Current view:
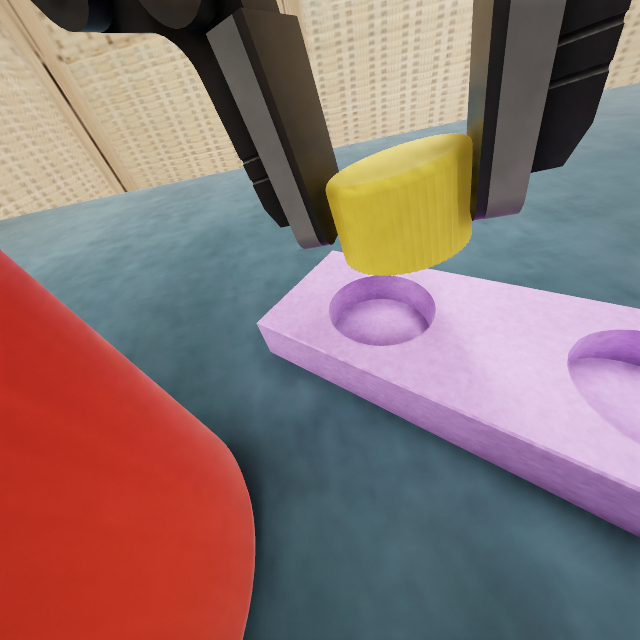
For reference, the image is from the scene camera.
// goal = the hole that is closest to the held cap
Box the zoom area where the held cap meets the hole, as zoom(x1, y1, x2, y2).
zoom(260, 120, 600, 460)
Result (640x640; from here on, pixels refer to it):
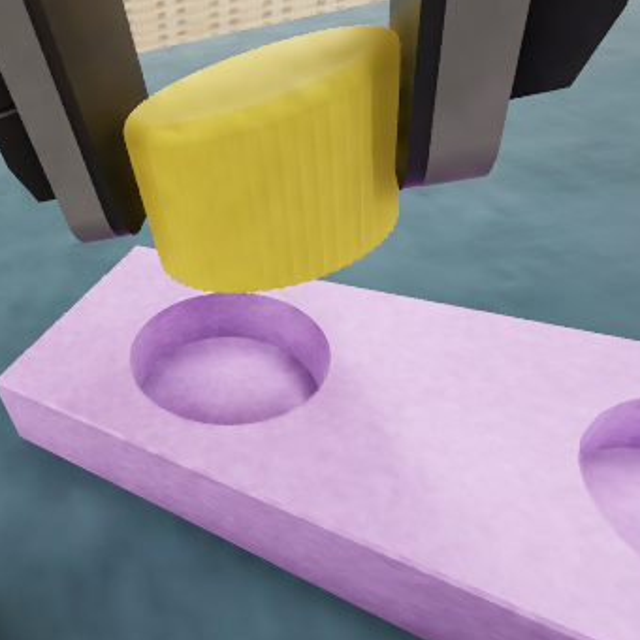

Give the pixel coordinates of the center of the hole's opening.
(225, 349)

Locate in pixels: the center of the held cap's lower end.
(268, 231)

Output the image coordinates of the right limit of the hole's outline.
(330, 350)

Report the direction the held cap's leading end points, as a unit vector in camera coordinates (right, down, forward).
[0.33, 0.73, 0.60]

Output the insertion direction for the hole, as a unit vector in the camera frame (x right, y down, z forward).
[0.17, 0.70, 0.69]

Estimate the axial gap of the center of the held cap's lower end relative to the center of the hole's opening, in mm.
21.4

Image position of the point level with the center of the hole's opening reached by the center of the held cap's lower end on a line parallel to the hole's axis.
(261, 350)

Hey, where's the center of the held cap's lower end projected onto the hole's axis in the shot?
(224, 232)

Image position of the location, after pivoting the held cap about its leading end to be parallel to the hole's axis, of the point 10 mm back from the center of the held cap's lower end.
(273, 153)

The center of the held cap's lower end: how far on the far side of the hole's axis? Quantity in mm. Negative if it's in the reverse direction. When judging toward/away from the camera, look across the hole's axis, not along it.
-0.2

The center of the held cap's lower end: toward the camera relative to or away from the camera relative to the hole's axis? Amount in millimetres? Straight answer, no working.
0.2 mm toward

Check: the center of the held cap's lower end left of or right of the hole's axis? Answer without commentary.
Right

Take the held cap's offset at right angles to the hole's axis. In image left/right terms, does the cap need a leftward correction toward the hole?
Yes

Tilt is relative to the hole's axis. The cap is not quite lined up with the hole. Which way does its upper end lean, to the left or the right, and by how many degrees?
To the left, 10°

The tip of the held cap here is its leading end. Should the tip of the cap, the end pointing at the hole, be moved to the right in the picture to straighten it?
No

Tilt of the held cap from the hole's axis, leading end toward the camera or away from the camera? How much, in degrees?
3° toward

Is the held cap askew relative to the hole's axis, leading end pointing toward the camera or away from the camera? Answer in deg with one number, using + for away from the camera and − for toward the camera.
-3
